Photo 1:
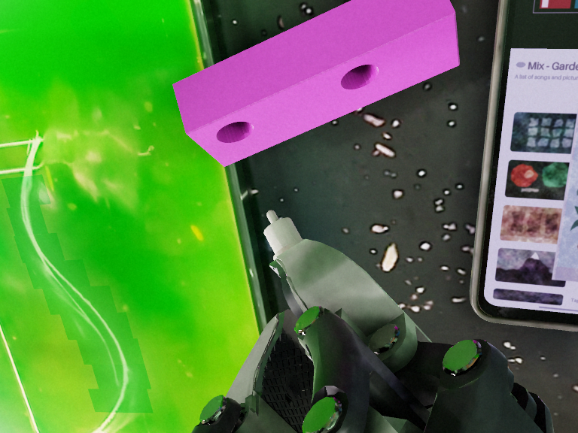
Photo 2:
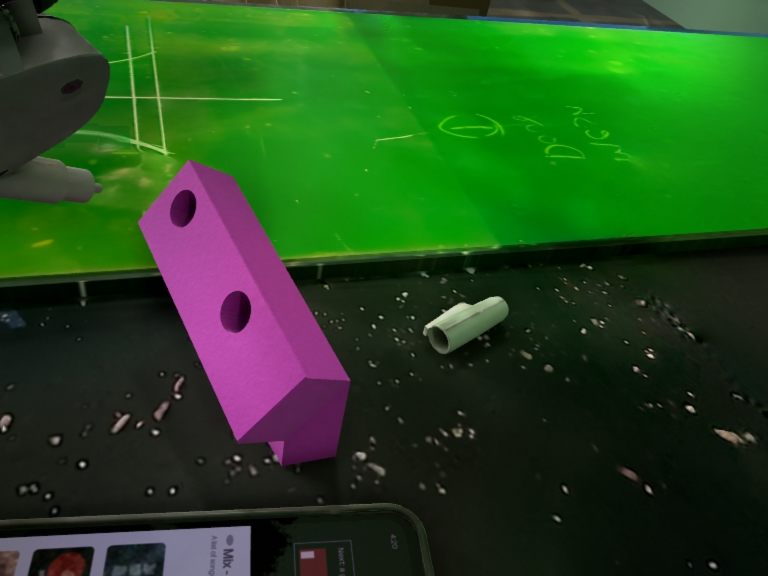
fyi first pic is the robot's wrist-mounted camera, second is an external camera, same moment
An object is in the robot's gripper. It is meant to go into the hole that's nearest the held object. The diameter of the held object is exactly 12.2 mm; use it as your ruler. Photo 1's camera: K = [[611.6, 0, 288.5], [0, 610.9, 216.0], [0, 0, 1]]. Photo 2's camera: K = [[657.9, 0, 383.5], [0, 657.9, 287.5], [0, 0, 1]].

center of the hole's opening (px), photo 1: [234, 132]
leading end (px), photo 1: [269, 210]
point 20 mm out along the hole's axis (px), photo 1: [250, 182]
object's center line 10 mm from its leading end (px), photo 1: [282, 236]
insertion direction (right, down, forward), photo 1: [-0.29, -0.89, 0.35]
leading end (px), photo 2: [101, 188]
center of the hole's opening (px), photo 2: [183, 208]
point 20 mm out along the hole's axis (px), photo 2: [132, 192]
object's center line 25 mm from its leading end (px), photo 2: [20, 177]
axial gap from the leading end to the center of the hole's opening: 32.0 mm
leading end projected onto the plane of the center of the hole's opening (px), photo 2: [186, 214]
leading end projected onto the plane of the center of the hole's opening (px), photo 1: [243, 128]

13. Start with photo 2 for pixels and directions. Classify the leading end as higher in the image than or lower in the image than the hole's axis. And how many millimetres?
lower, 1.6 mm

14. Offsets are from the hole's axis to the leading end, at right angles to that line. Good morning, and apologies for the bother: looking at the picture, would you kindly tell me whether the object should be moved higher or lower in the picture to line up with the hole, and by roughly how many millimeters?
Higher, by 1.6 mm

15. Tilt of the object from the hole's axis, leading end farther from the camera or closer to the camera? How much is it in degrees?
farther, 7 degrees

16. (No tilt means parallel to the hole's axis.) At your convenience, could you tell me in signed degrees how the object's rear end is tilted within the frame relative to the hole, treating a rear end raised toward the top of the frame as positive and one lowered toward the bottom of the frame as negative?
-7°

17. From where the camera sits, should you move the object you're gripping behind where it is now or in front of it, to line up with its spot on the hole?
Behind

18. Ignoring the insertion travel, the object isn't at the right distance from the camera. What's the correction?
Move it farther from the camera.
